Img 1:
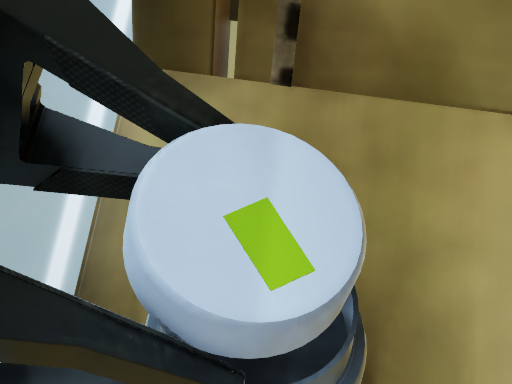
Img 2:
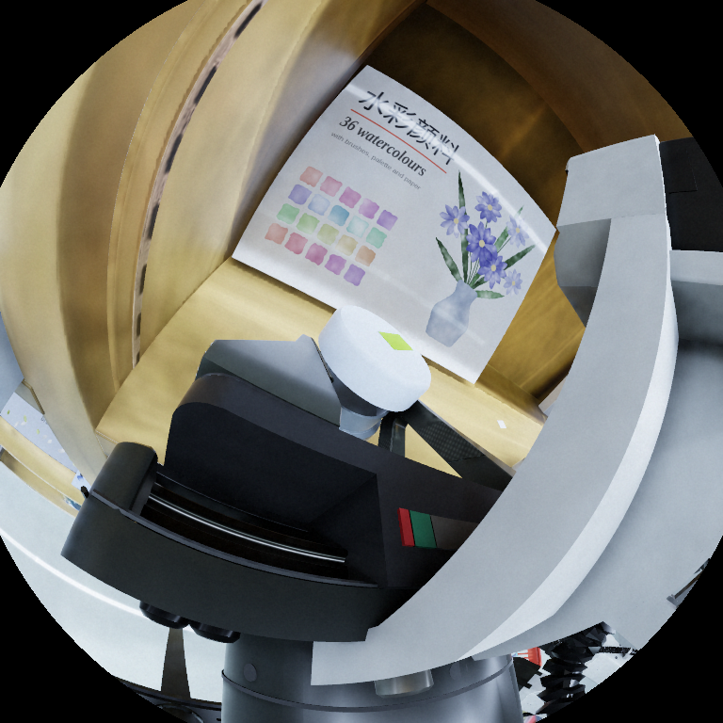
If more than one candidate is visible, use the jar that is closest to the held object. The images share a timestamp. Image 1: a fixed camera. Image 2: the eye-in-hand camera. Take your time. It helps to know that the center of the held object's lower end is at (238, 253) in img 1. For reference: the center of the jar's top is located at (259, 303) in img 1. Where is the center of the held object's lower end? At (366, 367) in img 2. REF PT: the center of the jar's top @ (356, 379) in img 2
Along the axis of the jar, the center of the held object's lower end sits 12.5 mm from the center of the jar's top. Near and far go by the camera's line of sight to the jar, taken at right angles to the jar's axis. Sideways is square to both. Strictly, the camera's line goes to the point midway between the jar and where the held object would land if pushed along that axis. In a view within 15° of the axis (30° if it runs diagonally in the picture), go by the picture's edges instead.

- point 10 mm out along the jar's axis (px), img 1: (262, 277)
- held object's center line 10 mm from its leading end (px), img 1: (247, 228)
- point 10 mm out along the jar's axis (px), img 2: (369, 365)
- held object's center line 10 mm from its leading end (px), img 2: (382, 349)
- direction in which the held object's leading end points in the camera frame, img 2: [-0.58, 0.70, 0.42]
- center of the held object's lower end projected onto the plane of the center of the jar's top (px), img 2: (350, 385)
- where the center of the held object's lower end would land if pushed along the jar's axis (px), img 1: (235, 287)
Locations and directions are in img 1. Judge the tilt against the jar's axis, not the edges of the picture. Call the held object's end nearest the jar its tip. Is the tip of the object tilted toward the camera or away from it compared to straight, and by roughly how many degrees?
Away from the camera, 4°
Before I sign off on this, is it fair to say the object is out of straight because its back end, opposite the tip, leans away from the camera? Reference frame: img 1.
No
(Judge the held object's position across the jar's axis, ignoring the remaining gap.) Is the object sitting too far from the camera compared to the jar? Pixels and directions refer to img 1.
Yes
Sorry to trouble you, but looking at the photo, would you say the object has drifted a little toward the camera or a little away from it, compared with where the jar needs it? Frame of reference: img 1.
away
